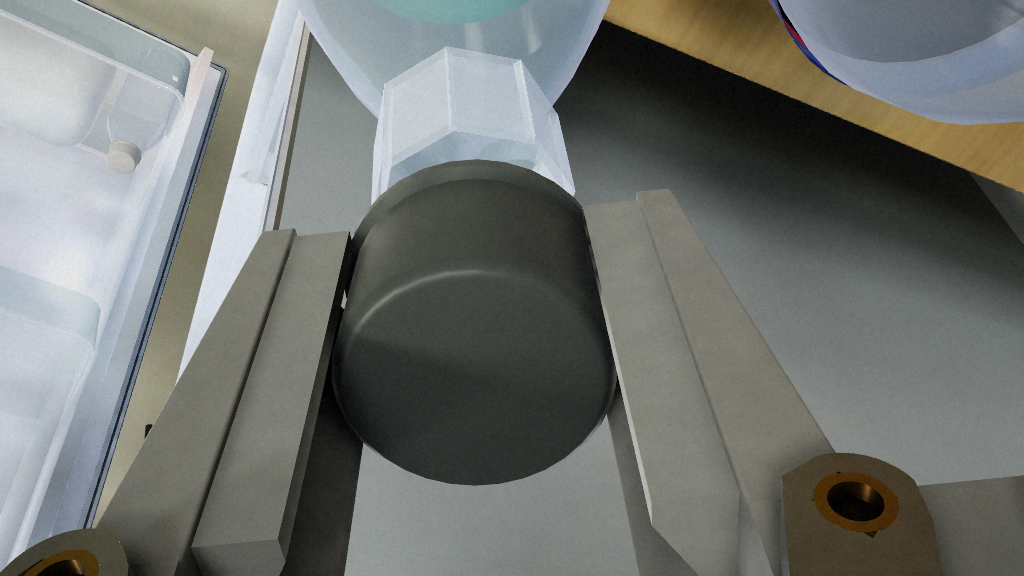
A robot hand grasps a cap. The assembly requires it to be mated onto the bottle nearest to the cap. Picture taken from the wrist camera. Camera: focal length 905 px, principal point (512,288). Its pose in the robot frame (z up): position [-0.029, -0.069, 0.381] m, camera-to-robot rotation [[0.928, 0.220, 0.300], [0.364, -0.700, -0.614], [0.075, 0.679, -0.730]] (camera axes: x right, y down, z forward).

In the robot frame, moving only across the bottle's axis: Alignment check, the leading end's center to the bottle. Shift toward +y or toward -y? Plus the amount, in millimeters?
3.9 mm +y

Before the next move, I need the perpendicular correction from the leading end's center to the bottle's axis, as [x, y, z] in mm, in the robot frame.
[-1.5, 3.9, 0.0]

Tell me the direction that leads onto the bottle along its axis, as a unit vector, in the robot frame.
[0.00, 0.00, -1.00]

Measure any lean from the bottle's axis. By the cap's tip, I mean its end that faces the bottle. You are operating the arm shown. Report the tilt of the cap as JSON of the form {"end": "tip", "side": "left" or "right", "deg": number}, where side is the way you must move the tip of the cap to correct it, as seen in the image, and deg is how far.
{"end": "tip", "side": "left", "deg": 3}

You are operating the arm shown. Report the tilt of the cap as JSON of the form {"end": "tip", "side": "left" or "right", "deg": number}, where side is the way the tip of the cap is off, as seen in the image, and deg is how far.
{"end": "tip", "side": "right", "deg": 3}

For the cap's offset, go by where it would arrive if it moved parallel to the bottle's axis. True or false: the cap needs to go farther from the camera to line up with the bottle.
False

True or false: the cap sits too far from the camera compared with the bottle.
True

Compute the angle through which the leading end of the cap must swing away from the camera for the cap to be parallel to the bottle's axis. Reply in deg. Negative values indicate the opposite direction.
-12

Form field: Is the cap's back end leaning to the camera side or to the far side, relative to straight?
The back end leans 12° to the camera side.

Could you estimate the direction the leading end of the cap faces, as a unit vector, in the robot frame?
[0.12, -0.17, -0.98]
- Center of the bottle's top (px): (472,209)
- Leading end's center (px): (477,280)
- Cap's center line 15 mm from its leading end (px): (475,338)
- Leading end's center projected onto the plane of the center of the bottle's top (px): (473,231)
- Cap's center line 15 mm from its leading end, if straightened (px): (482,356)
